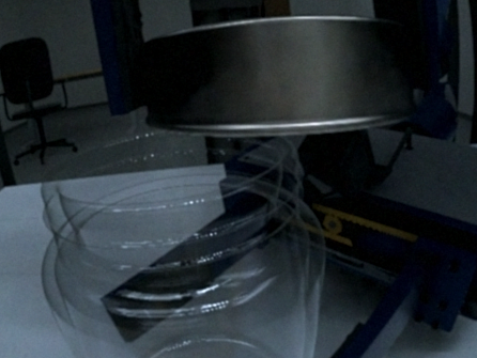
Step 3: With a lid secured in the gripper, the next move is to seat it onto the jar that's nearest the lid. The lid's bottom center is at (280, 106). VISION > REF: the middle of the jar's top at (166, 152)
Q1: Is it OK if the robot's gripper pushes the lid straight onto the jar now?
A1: No. Move the lid 29.8 mm left and 16.2 mm closer to the camera. Then slide it straight on.
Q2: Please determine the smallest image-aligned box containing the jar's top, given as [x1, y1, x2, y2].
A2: [41, 123, 296, 207]
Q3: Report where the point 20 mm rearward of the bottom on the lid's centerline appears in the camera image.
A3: (274, 33)
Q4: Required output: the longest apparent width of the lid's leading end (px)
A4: 272 px
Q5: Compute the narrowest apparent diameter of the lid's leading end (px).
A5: 44 px
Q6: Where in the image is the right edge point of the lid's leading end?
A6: (399, 100)
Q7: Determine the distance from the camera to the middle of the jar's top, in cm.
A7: 8.1 cm
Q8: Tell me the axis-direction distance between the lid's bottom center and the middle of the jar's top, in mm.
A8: 6.1 mm
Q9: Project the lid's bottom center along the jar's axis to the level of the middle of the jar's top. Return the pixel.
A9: (281, 127)
